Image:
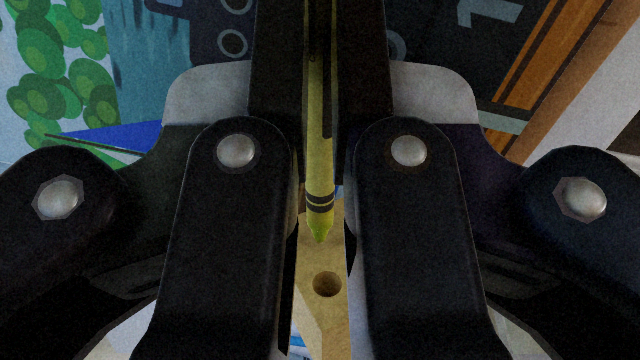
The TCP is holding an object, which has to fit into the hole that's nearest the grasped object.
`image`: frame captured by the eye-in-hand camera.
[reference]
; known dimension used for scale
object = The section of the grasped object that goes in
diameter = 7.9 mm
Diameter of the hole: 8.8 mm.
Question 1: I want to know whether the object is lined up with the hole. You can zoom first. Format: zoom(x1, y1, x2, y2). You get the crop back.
zoom(250, 160, 420, 330)
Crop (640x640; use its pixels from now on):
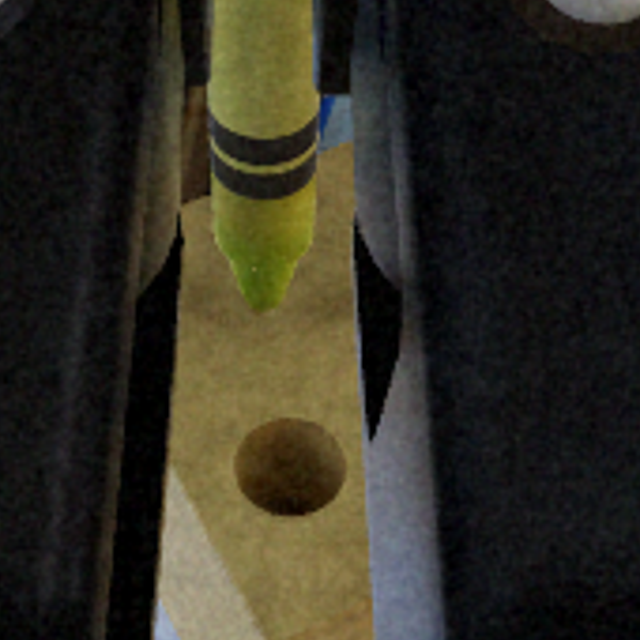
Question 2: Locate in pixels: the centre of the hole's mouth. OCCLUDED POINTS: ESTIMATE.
(290, 466)
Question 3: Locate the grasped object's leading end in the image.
(263, 301)
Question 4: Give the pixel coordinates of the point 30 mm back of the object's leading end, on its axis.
(264, 38)
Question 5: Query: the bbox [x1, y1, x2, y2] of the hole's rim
[233, 418, 346, 516]
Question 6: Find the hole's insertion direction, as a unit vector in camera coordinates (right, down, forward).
[0.00, 0.72, 0.70]
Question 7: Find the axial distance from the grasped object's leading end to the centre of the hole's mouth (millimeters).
2 mm
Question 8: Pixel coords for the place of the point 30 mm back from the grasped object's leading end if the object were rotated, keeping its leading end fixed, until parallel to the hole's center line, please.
(264, 35)
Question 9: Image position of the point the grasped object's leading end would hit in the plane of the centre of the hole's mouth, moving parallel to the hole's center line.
(263, 318)
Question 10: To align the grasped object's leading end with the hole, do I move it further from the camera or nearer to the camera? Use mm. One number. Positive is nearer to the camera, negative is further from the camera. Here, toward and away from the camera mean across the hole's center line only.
14
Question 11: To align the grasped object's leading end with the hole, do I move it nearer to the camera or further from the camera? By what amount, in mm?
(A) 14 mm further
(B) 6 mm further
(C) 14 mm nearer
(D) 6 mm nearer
C
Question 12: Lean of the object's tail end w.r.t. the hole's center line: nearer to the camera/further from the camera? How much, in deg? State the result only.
nearer, 1 degree
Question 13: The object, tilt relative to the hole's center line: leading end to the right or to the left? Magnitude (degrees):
0 degrees
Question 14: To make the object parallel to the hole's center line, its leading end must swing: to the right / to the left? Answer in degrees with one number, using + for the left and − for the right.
0
